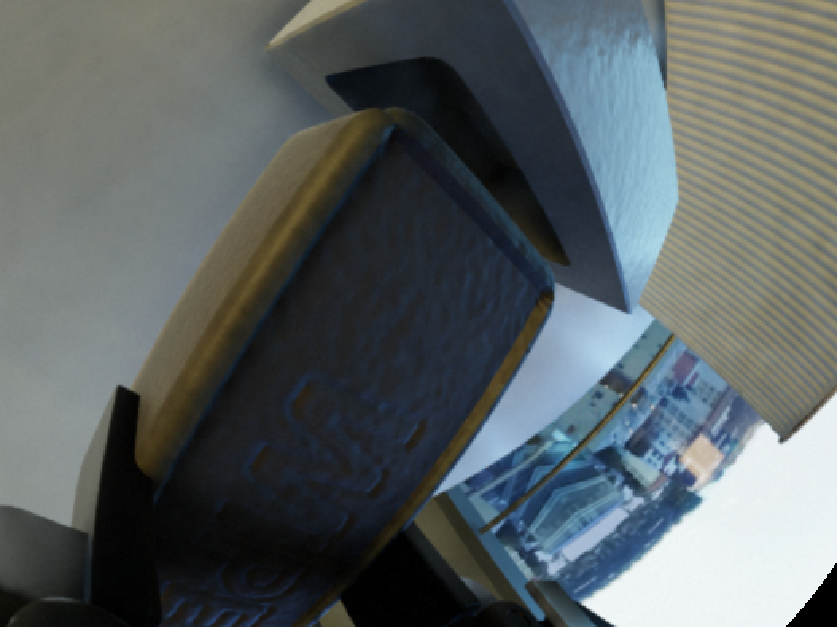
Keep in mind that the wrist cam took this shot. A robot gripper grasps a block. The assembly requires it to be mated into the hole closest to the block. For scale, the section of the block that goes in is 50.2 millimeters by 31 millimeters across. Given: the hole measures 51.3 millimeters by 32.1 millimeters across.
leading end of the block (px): [443, 196]
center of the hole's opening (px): [458, 174]
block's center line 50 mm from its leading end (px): [286, 437]
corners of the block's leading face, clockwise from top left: [320, 123], [410, 95], [563, 277], [458, 248]
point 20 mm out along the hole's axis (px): [395, 267]
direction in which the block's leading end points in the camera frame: [0.54, -0.83, 0.13]
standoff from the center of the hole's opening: 5 mm
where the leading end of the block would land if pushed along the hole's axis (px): [458, 174]
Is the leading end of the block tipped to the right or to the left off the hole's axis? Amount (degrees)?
left, 1 degree
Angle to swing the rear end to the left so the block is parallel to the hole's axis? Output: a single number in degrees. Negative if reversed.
+1
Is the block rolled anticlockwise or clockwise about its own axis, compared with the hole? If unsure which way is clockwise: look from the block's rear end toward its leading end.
anticlockwise
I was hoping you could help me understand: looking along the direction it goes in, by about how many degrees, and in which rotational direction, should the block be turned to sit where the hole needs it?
8° clockwise
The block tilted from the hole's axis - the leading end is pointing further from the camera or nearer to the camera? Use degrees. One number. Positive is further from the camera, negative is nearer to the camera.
+2
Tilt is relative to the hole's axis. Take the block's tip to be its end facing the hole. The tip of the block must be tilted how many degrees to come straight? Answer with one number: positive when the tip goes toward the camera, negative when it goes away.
+2°
